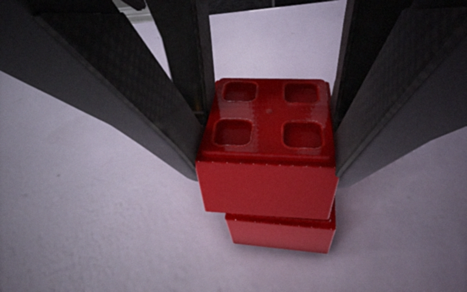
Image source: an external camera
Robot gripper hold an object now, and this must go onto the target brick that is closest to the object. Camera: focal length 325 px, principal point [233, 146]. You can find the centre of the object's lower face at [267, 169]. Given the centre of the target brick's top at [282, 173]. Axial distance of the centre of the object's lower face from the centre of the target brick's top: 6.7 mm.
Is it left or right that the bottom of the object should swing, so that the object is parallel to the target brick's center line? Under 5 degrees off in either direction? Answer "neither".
neither
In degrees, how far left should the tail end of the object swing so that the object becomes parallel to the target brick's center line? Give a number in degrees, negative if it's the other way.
2.9
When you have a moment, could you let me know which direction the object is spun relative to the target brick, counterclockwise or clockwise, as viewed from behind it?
Counterclockwise
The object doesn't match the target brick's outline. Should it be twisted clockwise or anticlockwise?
clockwise
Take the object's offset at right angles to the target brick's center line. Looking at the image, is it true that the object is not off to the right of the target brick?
Yes
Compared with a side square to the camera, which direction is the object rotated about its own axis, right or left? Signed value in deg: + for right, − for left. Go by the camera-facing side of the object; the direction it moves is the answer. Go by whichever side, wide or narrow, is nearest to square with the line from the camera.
-1.9
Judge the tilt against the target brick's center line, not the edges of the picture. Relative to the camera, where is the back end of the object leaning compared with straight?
Away from the camera
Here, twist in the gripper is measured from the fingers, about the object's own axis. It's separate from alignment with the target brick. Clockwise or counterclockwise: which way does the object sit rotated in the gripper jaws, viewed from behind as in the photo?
Counterclockwise
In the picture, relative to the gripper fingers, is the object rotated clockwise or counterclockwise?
It's rotated counterclockwise.
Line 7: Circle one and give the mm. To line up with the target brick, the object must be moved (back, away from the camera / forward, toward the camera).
Back, away from the camera, 2.5 mm
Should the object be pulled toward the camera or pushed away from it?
pushed
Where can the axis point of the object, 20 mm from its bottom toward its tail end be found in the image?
[268, 114]
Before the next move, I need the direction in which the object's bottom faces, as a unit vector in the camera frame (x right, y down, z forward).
[0.06, 0.71, 0.70]
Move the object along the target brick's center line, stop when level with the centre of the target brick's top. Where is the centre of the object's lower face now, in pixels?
[268, 181]
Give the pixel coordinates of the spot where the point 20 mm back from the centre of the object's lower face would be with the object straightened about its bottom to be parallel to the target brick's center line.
[264, 122]
